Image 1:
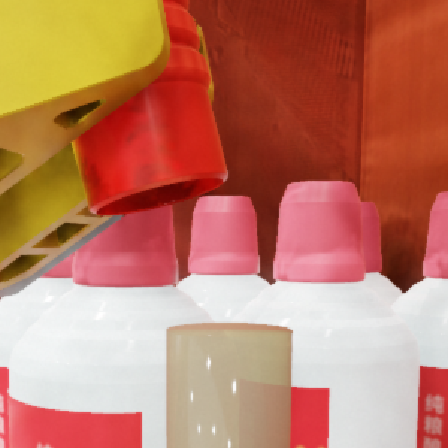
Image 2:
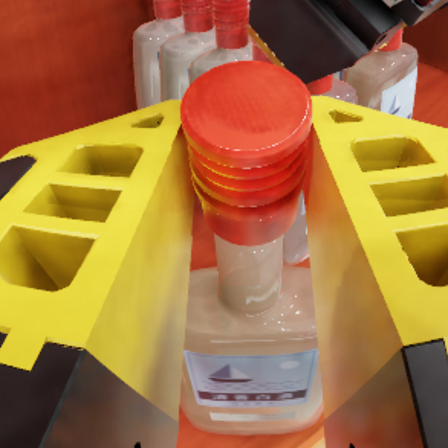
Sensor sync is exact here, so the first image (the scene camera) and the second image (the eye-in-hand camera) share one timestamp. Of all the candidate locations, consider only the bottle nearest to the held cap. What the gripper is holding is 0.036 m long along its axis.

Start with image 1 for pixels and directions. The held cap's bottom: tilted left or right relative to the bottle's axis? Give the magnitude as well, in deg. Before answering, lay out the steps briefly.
Bottom at (160, 197)
10 mm back along its center line: (142, 130)
If it were straight, that would be at (159, 127)
The difference has a component of 17.3 px left
At about 6.93 px/mm, that's 17.3 / 6.93 = 2.5 mm
Its back end leans asin(2.5 / 10) = 14° that way, so its bottom points right
Answer: Right, 14°
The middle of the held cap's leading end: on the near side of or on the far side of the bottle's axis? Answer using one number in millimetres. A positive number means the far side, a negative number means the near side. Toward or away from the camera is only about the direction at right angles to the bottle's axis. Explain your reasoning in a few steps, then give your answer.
Image 1: bottom at (160, 197), bottle at (228, 329)
Image 2: bottom at (250, 207), bottle at (248, 228)
Let g be the gap along the axis, d the offset away from image 1's camera, and s the offset to the right in image 1
s ≈ -10.1 mm
In image 1 it looks 19.1 mm out along the axis: 0.99 g + 0.12 d + 0.01 s = 19.1
In image 2 it looks 0.5 mm across the axis (right is positive): -0.97 d - 0.24 s = 0.5
Solving: g = 19.2 mm, d = 2.0 mm
Answer: 2.0
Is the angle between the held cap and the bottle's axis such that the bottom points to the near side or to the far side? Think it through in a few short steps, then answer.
If it were straight, the held cap would be seen about 94° from end-on
It's seen about 99° from end-on
Its back end leans 99 - 94 = 5° to the far side, so its bottom points to the near side
Answer: Near side
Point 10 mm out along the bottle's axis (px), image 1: (229, 260)
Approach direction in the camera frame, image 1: [0.00, 0.99, 0.12]
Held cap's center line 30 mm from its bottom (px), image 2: (247, 125)
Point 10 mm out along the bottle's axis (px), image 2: (248, 203)
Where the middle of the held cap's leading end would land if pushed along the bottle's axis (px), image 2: (251, 257)
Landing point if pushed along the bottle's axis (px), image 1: (160, 327)
